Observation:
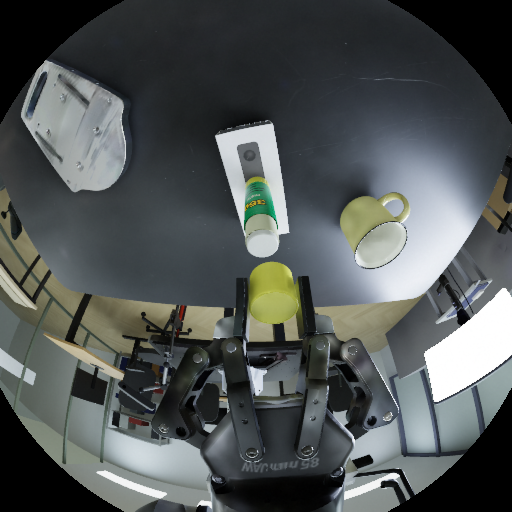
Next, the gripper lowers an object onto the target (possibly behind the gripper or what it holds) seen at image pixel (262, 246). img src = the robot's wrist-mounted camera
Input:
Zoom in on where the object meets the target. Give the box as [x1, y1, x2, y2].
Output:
[200, 190, 350, 340]
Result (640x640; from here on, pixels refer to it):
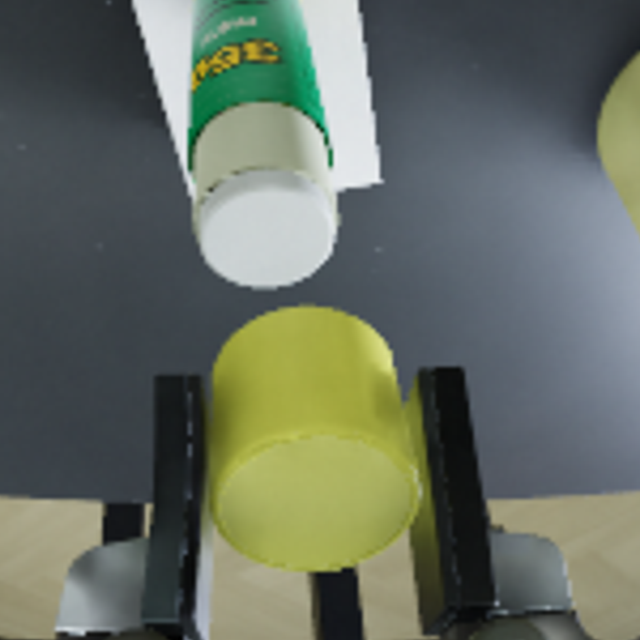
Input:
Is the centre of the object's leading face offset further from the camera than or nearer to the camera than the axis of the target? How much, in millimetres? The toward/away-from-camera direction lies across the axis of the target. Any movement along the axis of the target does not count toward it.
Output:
Further, 8.1 mm
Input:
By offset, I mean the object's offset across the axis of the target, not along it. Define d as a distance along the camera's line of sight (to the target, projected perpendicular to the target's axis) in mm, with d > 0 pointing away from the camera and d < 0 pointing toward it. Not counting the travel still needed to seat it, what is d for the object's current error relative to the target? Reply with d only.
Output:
8.1
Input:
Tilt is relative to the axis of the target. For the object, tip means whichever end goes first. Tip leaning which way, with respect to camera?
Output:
Away from the camera.
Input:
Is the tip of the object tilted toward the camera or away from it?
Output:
away
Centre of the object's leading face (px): (303, 381)
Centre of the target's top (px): (267, 240)
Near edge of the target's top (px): (261, 186)
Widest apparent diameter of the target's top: 137 px
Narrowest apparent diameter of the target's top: 102 px
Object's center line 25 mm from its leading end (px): (314, 488)
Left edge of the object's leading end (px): (212, 390)
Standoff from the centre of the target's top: 26.9 mm
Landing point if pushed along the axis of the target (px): (291, 271)
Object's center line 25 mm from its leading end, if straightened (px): (316, 511)
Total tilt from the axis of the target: 13 deg
